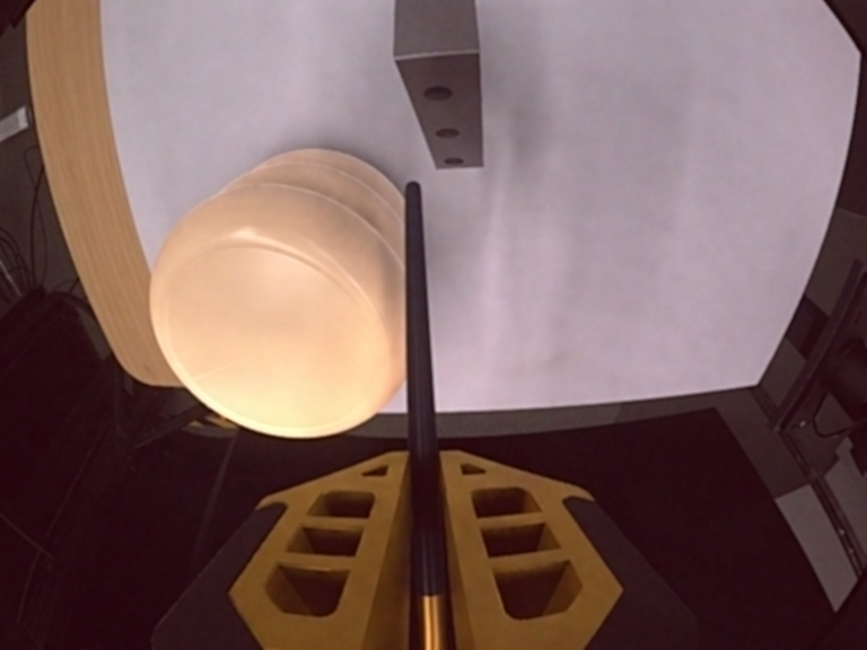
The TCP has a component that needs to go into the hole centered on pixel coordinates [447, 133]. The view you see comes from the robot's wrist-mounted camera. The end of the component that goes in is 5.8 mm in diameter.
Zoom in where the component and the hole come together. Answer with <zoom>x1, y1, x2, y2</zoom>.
<zoom>310, 80, 490, 260</zoom>
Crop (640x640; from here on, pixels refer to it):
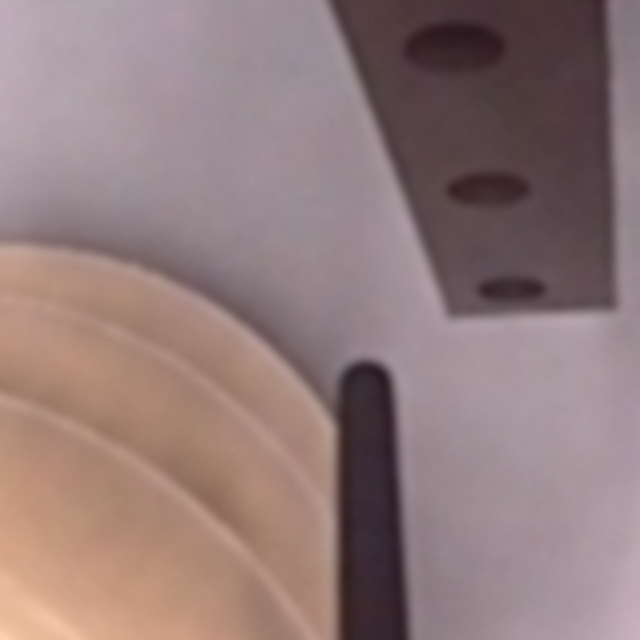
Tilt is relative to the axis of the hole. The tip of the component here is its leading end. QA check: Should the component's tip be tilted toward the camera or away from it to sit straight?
The tip should be tilted 8° toward the camera.
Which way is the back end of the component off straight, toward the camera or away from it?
Toward the camera, by 8°.
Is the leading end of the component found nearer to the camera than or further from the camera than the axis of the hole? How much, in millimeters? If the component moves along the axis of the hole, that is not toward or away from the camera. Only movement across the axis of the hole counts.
2 mm further
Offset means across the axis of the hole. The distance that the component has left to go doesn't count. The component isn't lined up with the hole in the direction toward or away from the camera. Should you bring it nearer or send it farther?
Nearer
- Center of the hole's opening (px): (488, 190)
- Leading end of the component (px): (365, 363)
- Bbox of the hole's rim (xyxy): [445, 171, 530, 207]
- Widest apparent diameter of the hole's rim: 85 px
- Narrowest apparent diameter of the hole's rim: 36 px
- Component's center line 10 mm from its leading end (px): (368, 484)
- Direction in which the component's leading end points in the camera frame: [-0.04, -0.99, 0.11]
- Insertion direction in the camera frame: [-0.02, -1.00, -0.04]
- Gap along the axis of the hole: 13 mm
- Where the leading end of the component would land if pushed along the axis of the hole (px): (363, 203)
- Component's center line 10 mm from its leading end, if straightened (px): (367, 490)
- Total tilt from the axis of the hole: 8°
